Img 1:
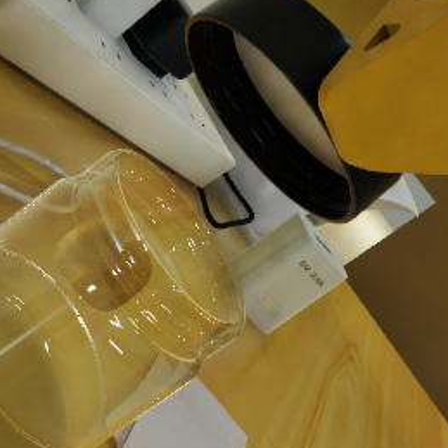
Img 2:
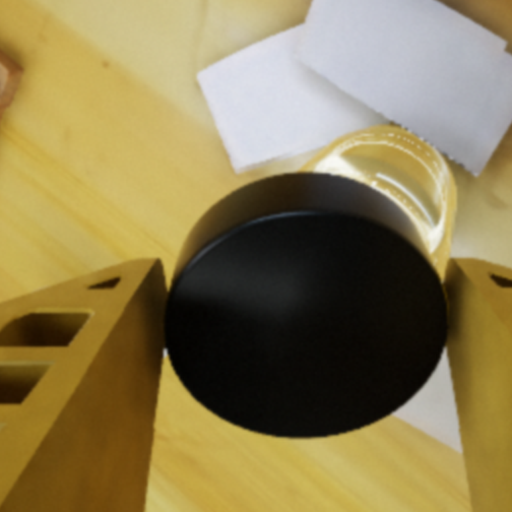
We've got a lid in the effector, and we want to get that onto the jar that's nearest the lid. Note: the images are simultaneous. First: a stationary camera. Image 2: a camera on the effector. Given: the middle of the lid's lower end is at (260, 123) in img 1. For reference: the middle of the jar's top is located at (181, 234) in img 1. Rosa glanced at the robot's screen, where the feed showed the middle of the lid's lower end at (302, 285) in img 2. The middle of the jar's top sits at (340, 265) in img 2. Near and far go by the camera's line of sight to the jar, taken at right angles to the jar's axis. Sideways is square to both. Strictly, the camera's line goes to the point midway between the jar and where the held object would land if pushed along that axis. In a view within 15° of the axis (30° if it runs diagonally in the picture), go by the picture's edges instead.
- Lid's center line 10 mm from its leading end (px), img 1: (298, 94)
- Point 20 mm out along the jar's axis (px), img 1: (257, 178)
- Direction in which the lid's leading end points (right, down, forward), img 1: [-0.79, 0.56, -0.23]
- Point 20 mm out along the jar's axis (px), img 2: (316, 308)
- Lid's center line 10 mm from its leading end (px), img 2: (305, 322)
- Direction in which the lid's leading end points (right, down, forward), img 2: [-0.02, -0.40, 0.92]
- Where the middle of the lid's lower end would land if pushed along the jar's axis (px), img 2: (339, 230)
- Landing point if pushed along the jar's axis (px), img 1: (152, 204)
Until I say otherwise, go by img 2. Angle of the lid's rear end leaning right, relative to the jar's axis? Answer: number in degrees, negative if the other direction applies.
24
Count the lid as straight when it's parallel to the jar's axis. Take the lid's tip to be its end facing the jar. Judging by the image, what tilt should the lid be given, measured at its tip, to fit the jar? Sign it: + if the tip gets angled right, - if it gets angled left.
24°
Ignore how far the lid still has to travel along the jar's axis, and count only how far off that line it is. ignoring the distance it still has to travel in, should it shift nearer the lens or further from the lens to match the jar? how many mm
further from the lens, 8 mm
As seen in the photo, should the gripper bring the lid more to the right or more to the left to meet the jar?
It should bring it more to the right.
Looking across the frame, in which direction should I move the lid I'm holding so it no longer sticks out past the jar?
To the right.
